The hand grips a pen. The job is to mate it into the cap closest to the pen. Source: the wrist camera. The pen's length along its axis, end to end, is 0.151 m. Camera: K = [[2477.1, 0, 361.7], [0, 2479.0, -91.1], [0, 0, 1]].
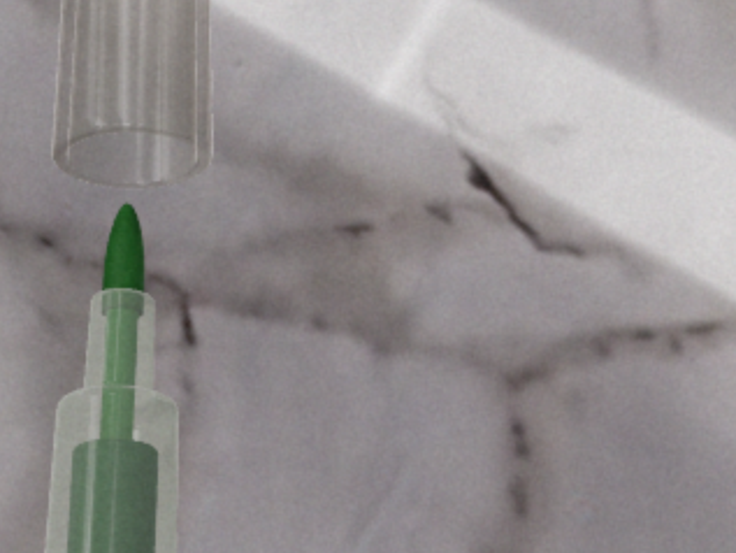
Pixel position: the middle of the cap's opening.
(132, 158)
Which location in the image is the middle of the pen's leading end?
(127, 203)
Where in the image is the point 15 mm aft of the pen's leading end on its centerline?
(116, 435)
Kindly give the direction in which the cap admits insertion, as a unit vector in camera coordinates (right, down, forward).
[-0.02, -0.88, 0.47]
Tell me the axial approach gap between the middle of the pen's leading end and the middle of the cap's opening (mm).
4.4 mm
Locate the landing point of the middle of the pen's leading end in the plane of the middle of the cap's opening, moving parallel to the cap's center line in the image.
(128, 139)
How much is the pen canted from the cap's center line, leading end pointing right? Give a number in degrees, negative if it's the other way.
+1
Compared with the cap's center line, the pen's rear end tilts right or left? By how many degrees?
Left, 1 degree
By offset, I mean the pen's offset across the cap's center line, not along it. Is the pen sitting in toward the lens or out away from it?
in
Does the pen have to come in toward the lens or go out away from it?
out
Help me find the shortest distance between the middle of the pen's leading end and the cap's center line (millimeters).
3.2 mm
